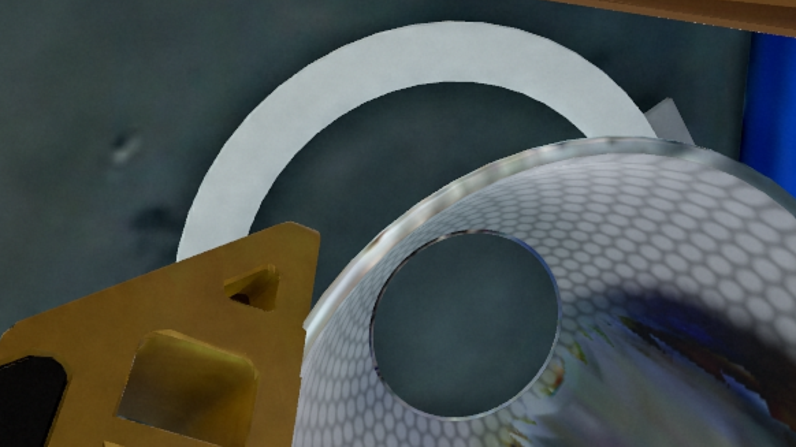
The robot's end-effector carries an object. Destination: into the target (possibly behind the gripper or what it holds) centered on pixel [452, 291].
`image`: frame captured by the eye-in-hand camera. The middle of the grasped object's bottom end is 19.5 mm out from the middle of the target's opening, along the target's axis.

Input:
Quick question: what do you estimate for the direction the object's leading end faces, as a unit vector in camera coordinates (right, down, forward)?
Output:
[-0.34, -0.21, 0.92]

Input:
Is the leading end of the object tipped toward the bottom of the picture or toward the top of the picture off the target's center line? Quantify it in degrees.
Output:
Up, 1 degree

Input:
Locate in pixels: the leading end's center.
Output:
(468, 326)

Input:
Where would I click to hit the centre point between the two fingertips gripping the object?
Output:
(568, 345)

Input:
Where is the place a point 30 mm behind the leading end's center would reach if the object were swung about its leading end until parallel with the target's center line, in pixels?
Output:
(544, 410)

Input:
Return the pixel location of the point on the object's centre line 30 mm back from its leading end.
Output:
(543, 413)

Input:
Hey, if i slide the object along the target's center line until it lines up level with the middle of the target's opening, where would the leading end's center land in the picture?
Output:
(431, 286)

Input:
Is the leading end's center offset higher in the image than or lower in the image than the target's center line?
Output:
Higher

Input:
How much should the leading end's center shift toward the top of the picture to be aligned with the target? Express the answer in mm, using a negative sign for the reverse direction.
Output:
-1.3
